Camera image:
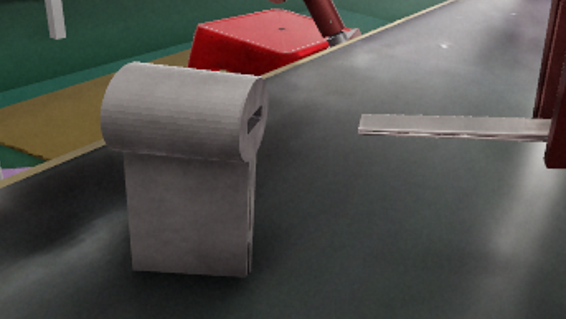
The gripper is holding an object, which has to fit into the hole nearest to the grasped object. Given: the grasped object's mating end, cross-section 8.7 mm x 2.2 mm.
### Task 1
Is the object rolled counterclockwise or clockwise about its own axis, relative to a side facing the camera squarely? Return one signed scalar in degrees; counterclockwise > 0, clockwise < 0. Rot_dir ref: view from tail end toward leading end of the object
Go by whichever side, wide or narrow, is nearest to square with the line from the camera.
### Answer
32

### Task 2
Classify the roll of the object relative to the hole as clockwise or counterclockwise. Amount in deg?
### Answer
8° counterclockwise

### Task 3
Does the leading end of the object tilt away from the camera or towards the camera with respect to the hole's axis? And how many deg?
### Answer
2° away

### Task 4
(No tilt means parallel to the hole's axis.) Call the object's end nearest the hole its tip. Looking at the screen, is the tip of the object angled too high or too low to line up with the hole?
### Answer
Too low

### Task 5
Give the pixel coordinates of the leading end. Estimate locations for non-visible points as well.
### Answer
[360, 124]

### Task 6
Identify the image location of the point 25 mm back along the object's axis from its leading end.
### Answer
[447, 127]

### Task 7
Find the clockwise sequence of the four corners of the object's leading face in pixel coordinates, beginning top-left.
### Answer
[361, 113], [362, 119], [358, 135], [358, 129]

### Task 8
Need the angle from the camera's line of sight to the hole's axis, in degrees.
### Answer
74

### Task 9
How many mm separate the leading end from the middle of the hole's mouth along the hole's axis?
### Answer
28.9 mm

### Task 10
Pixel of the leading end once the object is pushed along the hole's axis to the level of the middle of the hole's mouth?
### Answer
[254, 112]
